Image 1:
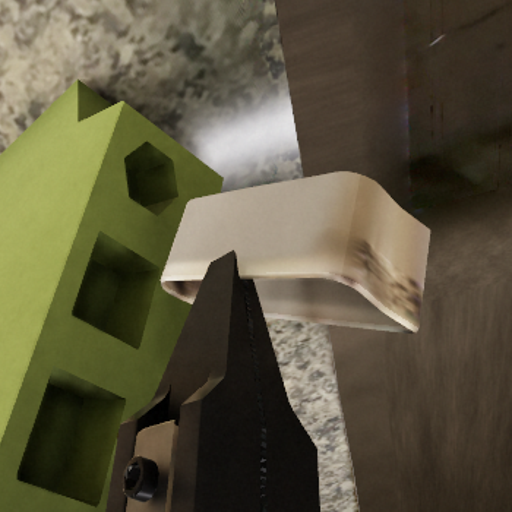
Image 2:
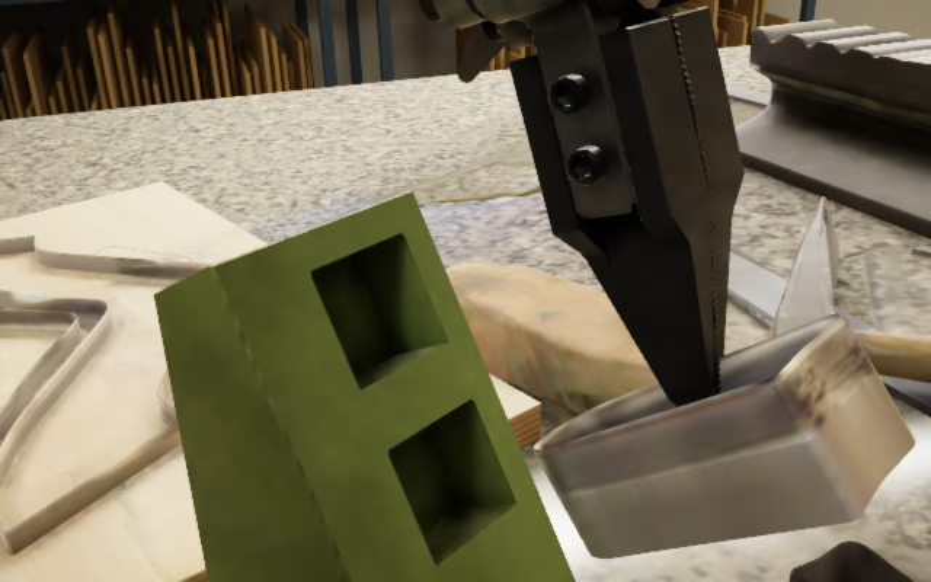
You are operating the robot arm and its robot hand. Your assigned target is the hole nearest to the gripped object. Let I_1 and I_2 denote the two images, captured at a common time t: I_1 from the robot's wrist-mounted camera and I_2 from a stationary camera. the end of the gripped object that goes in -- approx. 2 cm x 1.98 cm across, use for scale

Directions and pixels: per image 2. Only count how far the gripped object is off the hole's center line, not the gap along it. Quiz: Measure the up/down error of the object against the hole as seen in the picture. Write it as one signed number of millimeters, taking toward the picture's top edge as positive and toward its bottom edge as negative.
-2.9 mm

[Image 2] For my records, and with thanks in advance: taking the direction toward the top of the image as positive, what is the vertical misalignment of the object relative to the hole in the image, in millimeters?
-2.9 mm

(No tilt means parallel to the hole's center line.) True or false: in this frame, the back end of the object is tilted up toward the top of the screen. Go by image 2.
True

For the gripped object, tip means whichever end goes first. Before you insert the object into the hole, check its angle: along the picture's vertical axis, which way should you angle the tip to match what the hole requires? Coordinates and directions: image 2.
Up

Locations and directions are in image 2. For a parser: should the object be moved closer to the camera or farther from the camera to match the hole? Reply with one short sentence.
It should be moved closer to the camera.

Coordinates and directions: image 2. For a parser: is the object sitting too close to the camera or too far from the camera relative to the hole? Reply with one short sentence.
It is too far from the camera.

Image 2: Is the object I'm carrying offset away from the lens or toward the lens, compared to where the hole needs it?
It's offset away from the lens.

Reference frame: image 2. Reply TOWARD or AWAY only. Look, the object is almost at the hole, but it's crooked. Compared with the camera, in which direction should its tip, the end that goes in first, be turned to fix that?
TOWARD

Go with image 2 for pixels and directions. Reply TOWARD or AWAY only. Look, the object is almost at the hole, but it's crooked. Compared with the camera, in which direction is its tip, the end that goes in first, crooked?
AWAY

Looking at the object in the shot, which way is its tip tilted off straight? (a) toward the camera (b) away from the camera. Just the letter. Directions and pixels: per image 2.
b
